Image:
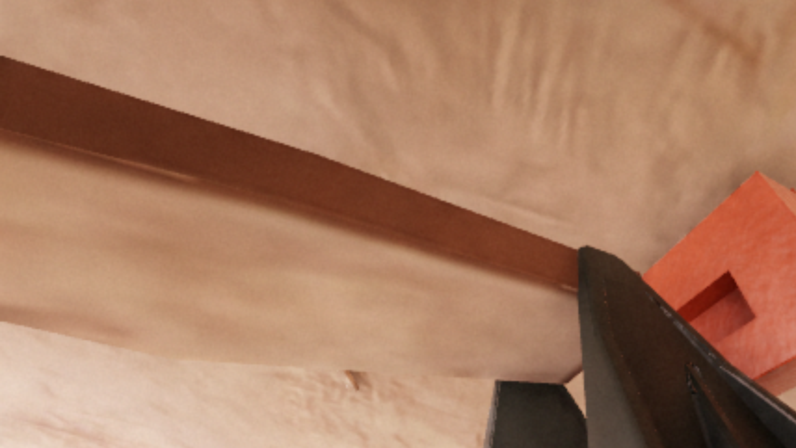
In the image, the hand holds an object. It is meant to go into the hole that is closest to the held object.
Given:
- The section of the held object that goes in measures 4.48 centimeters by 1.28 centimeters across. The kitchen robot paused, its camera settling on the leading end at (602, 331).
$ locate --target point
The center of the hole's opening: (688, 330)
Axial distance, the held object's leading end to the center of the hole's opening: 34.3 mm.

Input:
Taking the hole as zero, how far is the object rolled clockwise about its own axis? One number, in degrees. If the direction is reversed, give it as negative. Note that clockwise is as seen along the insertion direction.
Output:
-1
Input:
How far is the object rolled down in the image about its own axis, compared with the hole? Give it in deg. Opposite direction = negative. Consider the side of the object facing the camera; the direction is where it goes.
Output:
-1
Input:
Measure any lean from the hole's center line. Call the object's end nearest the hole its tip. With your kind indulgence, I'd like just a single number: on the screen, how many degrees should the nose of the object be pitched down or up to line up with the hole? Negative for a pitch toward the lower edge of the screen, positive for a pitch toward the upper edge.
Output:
+3°
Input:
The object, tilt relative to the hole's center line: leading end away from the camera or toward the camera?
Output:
Toward
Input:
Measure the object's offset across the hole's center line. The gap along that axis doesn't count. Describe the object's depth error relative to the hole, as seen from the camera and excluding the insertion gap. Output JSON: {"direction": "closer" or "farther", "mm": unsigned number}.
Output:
{"direction": "farther", "mm": 3.5}
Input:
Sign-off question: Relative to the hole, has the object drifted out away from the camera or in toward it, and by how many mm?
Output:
Out away from the camera, 3.5 mm
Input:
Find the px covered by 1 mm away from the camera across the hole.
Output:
2.3
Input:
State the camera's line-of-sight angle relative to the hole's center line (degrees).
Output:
40°
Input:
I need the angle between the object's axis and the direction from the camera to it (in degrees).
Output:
56°
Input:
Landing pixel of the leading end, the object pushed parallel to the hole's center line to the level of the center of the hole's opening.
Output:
(679, 340)
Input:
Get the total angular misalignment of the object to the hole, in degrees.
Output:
5°
